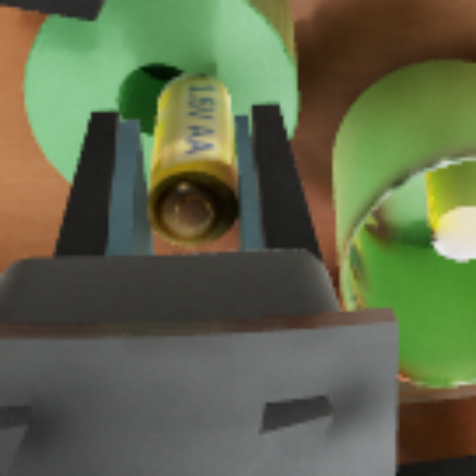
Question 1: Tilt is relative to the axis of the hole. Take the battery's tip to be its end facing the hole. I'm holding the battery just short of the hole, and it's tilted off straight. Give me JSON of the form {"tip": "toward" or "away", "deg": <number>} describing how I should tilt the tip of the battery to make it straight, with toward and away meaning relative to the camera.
{"tip": "toward", "deg": 5}
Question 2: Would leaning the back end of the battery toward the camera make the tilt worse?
Yes
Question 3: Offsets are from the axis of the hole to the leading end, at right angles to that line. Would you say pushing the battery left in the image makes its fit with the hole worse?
No
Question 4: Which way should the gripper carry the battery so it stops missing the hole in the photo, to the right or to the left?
It should carry it to the left.
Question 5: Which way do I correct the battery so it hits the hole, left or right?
left
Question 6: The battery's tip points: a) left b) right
a
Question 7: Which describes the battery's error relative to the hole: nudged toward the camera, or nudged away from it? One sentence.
It's nudged toward the camera.
